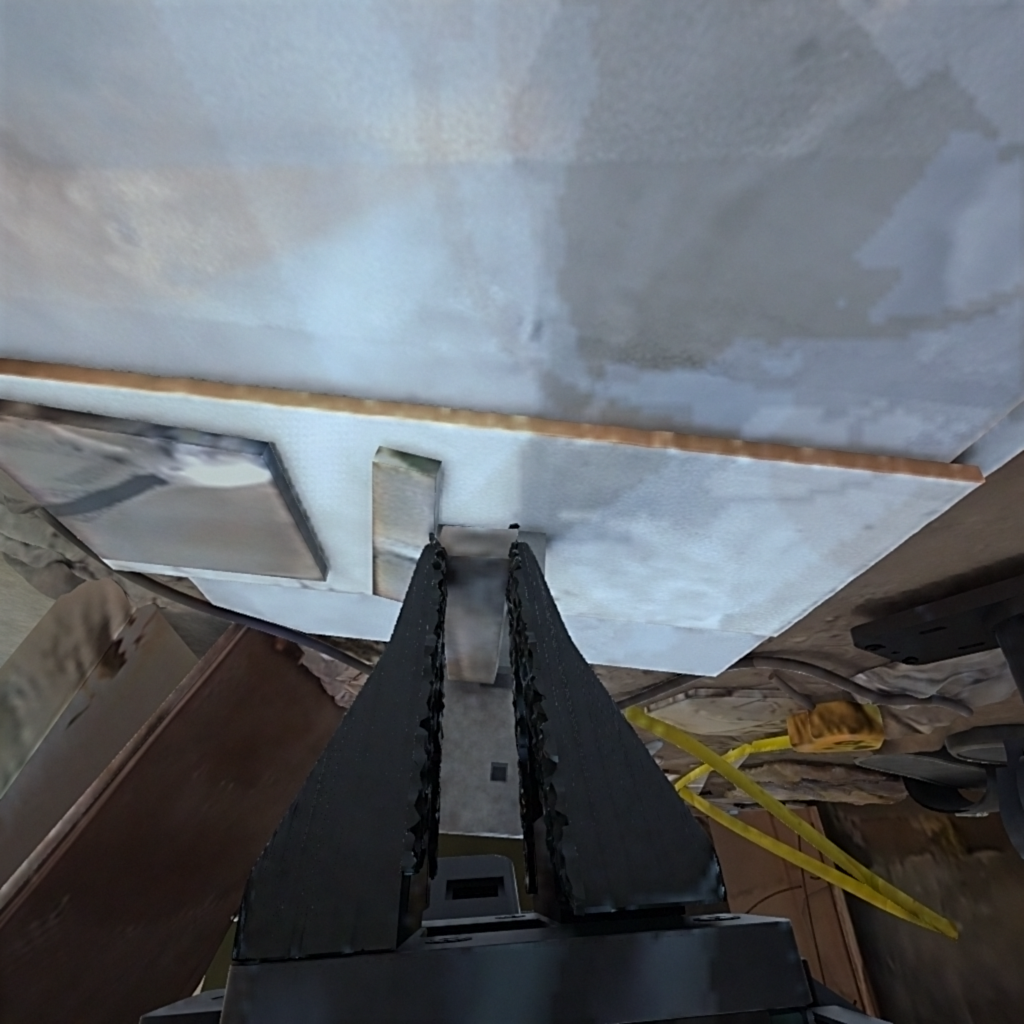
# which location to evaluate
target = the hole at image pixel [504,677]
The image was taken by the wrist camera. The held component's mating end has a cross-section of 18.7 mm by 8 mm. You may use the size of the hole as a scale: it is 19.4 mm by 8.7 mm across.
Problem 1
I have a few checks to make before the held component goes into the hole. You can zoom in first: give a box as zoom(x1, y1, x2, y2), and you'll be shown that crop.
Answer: zoom(380, 570, 550, 740)
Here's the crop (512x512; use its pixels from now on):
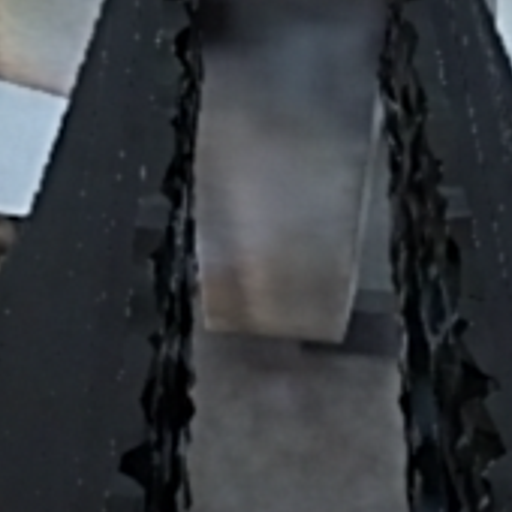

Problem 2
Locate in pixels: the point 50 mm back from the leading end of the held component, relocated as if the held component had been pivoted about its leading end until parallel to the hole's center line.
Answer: (288, 167)

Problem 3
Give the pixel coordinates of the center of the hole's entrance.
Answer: (375, 323)

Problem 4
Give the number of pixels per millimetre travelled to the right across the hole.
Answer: 7.7

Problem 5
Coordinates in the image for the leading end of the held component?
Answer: (281, 307)

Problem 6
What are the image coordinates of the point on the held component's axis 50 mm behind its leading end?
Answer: (283, 171)

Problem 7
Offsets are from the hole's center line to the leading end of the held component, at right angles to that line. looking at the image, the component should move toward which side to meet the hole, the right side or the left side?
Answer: the right side

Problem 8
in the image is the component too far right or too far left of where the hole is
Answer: too far left

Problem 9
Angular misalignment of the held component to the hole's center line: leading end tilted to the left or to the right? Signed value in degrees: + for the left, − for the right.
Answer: -1

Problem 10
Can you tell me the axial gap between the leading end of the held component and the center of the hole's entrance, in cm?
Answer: 0.06 cm

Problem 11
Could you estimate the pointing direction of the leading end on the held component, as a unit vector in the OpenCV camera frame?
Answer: [-0.06, 0.53, 0.85]

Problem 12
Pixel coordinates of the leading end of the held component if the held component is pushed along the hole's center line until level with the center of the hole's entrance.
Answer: (281, 309)
